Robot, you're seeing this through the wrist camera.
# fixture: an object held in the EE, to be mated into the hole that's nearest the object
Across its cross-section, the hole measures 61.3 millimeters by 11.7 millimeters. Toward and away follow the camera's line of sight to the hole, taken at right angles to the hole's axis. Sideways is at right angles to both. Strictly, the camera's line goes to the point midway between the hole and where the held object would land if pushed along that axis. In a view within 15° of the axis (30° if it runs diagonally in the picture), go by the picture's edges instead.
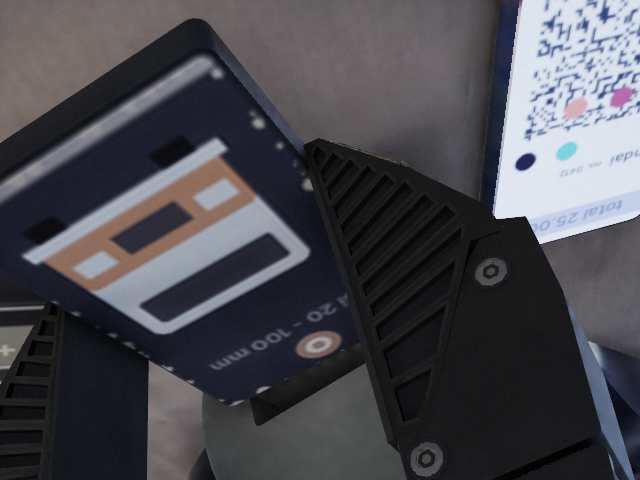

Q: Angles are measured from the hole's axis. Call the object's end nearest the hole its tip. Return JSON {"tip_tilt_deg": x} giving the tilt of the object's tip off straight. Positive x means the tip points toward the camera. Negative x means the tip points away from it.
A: {"tip_tilt_deg": -3}

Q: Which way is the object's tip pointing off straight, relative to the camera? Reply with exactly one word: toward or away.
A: away

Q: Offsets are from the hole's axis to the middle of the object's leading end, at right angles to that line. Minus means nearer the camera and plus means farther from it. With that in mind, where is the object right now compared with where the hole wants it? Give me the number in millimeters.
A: +4.3 mm

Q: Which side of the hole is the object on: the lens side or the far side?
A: the far side

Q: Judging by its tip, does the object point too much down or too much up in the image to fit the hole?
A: down

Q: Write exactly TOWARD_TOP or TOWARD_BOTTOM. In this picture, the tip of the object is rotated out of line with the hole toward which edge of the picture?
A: TOWARD_BOTTOM

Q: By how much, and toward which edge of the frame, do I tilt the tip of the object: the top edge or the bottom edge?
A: 5° toward the top edge
